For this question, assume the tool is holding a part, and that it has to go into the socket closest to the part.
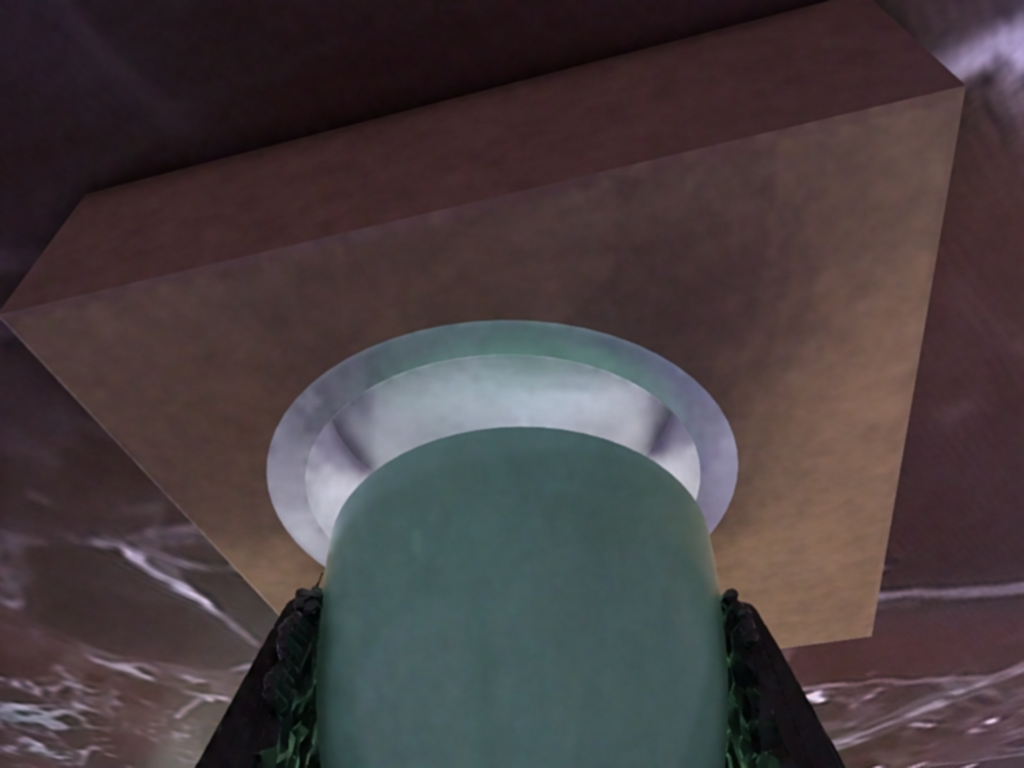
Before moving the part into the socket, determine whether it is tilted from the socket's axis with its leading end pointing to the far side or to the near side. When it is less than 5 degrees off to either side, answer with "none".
far side
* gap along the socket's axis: 1.11 cm
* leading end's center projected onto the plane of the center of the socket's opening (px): [517, 511]
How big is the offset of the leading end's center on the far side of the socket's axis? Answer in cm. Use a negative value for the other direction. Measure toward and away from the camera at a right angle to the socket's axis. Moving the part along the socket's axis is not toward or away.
0.38
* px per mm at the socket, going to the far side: 3.6
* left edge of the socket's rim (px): [309, 504]
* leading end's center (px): [519, 567]
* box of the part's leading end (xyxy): [329, 425, 709, 672]
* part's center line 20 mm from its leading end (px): [521, 682]
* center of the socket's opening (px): [503, 498]
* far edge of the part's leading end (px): [521, 672]
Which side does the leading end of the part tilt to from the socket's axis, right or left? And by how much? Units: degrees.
right, 1 degree
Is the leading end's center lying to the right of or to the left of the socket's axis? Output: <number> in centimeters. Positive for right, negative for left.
0.23
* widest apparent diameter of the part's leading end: 380 px
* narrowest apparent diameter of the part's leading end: 246 px
